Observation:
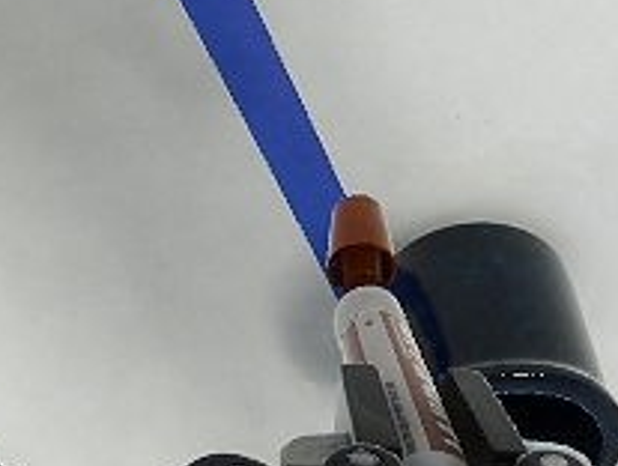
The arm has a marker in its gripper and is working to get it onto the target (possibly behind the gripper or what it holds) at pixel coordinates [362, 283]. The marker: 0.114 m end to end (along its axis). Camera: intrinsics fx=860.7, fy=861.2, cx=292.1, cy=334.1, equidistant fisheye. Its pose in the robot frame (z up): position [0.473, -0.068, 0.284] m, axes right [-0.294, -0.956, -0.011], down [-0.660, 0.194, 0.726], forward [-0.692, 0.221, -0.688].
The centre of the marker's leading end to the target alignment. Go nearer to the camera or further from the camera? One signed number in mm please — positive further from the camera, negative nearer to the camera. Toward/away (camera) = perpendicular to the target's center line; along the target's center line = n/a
-6.8

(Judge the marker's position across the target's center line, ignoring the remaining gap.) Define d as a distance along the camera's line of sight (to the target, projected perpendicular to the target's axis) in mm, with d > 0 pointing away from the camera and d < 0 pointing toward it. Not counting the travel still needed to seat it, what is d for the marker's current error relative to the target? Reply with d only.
6.8

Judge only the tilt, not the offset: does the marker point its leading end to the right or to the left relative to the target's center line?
Left

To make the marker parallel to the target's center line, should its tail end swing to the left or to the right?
Left

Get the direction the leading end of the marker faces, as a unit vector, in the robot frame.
[-0.36, 0.17, -0.92]

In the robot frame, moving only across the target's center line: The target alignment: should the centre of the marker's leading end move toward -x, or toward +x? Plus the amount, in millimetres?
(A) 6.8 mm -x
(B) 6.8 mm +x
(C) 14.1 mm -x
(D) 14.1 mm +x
B

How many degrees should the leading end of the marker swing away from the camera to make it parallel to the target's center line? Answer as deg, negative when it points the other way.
-22.6

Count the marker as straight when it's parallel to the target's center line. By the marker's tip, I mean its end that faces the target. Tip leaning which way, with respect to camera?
Away from the camera.

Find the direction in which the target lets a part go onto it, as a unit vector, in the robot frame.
[0.00, 0.00, -1.00]

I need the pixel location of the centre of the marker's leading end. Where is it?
(367, 317)

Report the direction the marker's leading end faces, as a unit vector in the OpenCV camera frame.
[-0.05, -0.40, 0.92]

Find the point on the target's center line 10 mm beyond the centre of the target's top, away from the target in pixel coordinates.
(364, 311)

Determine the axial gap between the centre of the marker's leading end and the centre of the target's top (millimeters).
5.7 mm

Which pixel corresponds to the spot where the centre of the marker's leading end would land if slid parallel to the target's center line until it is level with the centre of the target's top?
(366, 302)
